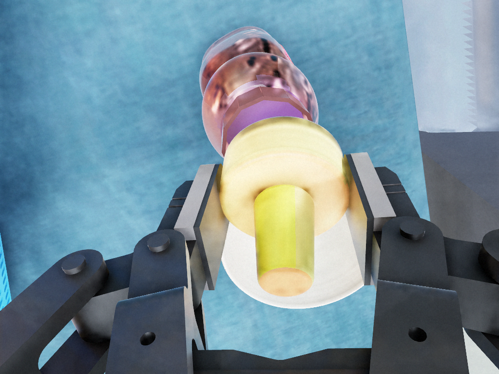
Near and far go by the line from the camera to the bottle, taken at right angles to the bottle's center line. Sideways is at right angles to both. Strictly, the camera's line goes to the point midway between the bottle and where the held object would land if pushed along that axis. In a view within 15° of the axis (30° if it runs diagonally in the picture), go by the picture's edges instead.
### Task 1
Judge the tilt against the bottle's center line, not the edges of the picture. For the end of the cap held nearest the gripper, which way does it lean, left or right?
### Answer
left
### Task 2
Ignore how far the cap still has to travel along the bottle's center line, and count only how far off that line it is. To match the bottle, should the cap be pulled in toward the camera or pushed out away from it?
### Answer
Pulled in
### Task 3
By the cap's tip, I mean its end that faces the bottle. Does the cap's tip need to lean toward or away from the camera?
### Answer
It needs to lean away from the camera.
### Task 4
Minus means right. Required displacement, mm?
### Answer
1.9 mm
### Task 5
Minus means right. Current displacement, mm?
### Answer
-1.9 mm
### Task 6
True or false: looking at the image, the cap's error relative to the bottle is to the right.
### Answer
True
